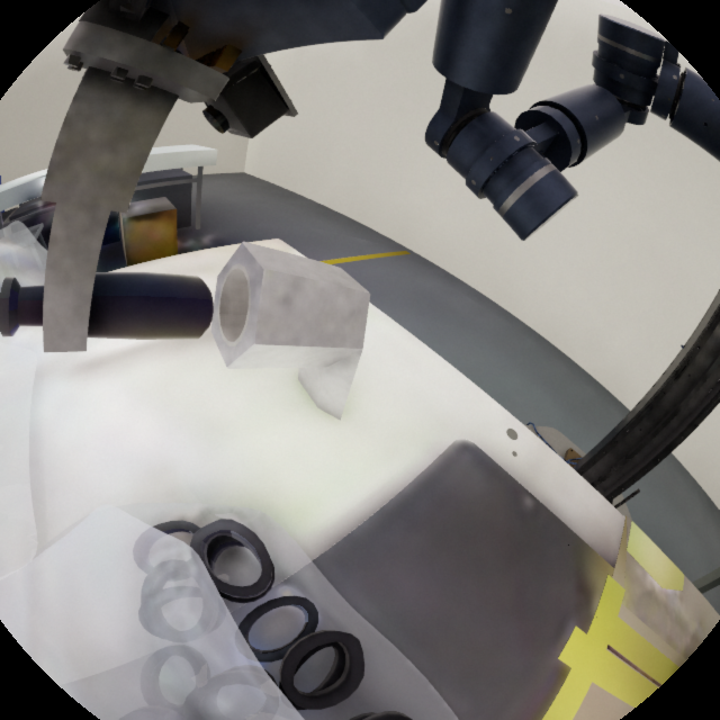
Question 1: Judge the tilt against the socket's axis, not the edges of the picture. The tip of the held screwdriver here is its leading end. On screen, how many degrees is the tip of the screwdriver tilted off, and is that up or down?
3°, up
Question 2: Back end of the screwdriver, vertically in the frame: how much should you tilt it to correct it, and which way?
3°, up
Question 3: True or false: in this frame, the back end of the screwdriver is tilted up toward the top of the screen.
False
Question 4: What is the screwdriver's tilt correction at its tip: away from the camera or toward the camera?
The tip needs 6° toward the camera.
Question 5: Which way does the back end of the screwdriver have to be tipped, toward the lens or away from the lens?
Away from the lens
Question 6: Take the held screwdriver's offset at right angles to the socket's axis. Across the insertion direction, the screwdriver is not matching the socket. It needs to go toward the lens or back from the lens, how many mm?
Toward the lens, 7 mm.
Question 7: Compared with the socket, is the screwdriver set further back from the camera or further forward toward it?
Further back
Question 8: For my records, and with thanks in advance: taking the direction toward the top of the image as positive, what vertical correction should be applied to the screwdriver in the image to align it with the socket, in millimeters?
+3 mm
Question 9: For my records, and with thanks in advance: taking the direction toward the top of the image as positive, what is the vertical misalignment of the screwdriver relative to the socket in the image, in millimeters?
-3 mm
